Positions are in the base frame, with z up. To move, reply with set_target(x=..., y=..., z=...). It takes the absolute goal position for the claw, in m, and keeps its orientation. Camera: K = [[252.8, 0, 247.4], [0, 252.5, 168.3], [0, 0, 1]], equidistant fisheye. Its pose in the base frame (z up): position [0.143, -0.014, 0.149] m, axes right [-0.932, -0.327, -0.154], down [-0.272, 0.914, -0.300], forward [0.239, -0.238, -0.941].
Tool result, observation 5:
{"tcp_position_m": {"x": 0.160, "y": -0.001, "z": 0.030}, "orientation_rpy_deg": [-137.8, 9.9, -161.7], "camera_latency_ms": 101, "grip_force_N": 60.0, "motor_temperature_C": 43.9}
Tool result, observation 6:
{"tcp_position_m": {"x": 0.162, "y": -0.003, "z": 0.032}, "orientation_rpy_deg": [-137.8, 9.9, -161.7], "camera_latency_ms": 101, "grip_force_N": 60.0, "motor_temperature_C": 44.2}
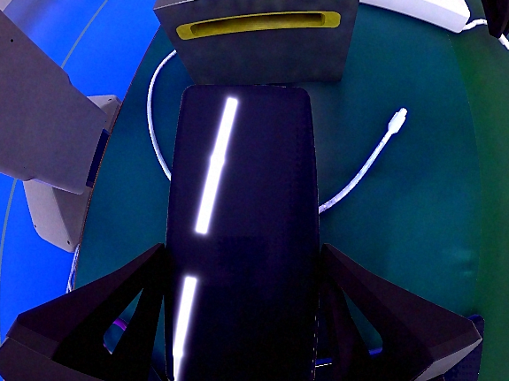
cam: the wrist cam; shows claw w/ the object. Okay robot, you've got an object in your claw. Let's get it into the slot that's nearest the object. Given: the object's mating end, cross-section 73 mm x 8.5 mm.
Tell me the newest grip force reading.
60.0 N

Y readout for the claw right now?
-0.003 m

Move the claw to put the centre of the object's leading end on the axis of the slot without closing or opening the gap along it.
set_target(x=0.153, y=-0.006, z=0.060)

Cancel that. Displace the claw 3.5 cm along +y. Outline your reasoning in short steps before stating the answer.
Now at {"x": 0.162, "y": -0.003, "z": 0.032}
Move by {"x": 0.000, "y": 0.035, "z": 0.000}
x: 0.162 + 0.000 = 0.162
y: -0.003 + 0.035 = 0.032
z: 0.032 + 0.000 = 0.032
Final answer: set_target(x=0.162, y=0.032, z=0.032)
